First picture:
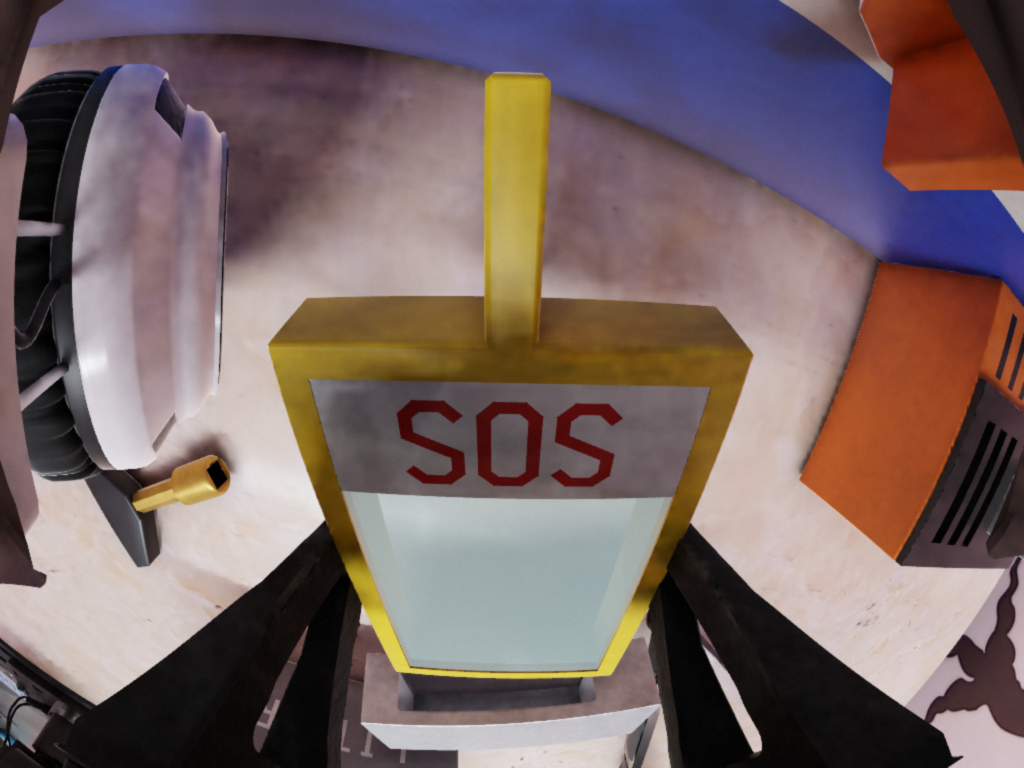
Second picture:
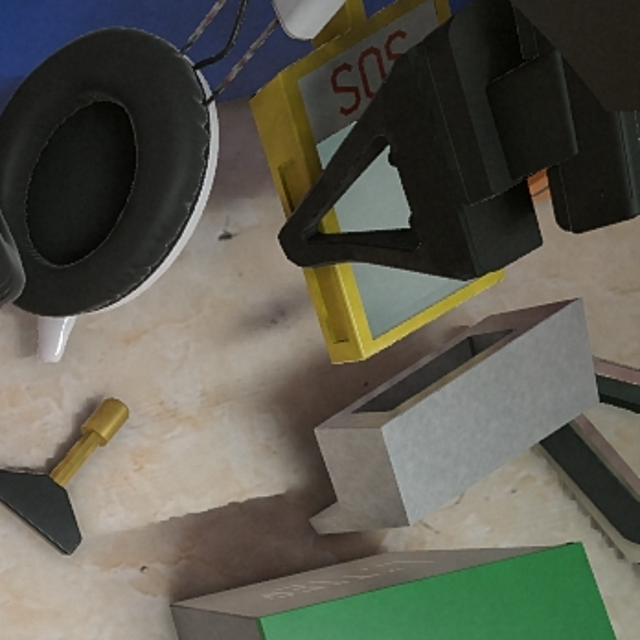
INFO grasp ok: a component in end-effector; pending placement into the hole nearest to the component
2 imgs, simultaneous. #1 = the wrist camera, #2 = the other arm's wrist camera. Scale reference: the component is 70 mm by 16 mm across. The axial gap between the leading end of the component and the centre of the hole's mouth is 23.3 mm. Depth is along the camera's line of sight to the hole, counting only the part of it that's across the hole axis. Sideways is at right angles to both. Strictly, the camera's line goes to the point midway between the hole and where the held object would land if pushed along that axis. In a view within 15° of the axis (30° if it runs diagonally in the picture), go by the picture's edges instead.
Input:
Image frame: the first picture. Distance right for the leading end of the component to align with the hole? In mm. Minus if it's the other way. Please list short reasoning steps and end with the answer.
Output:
Leading end at (503, 657), hole at (495, 688)
Gap along the axis ≈ 23.3 mm
Pushed straight in, it lands at (504, 678)
Its miss has a component of 8.6 px right
Scale that way ≈ 2.76 px/mm
Offset = 8.6 / 2.76 = 3.1 mm
Answer: -3.1
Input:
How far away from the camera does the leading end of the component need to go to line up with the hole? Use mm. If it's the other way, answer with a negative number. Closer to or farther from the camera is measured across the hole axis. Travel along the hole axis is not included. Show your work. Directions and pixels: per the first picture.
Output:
The first picture: leading end at (503, 657), hole at (495, 688)
The second picture: leading end at (415, 323), hole at (431, 371)
Let g be the gap along the axis, d the offset away from the first picture's camera, and s the offset to the right in the first picture
s ≈ 3.1 mm
In the first picture it looks 10.6 mm out along the axis: 0.3 g + 0.95 d - 0.03 s = 10.6
In the second picture it looks 23.5 mm out along the axis: 0.94 g + 0.21 d + 0.27 s = 23.5
Solving: g = 23.2 mm, d = 3.9 mm
Answer: -3.9
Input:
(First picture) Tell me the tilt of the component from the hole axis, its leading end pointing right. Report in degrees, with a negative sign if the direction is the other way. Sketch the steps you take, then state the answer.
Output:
Leading end at (503, 657)
50 mm back along its center line: (505, 581)
If it were straight, that would be at (502, 583)
The difference has a component of 2.7 px right
At about 4.17 px/mm, that's 2.7 / 4.17 = 0.6 mm
Its rear end leans asin(0.6 / 50) = 1° that way, so its leading end points left
Answer: -1
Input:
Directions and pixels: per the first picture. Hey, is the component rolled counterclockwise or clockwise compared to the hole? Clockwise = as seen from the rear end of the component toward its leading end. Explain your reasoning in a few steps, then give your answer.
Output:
Across its leading end, its midline runs from (397, 651) to (610, 654)
Matched to the hole, that would run from (396, 658) to (608, 647)
So it's rolled about 4° clockwise
Answer: Clockwise
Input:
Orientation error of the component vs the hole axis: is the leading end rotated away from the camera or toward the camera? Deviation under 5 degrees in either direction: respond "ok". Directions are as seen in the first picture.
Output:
ok
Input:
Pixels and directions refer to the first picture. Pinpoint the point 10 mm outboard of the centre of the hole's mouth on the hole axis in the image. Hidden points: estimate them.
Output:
(495, 680)
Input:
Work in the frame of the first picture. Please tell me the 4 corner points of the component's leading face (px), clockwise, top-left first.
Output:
(400, 630), (607, 633), (612, 676), (394, 672)
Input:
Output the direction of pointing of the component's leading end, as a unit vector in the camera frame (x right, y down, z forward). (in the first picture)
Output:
[-0.02, 0.82, 0.57]
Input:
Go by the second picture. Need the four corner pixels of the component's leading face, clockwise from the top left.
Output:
(330, 365), (463, 287), (507, 277), (364, 360)
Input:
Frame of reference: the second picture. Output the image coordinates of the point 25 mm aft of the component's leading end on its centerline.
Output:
(401, 270)
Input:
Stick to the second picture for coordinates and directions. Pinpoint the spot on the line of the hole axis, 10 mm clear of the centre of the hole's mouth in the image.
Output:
(426, 352)
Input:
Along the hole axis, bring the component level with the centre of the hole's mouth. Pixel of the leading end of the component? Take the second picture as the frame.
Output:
(427, 369)
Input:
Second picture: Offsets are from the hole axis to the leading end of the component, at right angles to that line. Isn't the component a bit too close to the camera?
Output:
No
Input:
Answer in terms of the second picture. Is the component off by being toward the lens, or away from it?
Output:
Away from the lens, 4.8 mm.
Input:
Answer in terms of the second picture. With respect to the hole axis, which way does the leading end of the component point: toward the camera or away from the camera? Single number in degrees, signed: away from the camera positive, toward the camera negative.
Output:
-1
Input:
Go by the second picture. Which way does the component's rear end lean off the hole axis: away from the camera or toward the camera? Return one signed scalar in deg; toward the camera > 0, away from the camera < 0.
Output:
-1
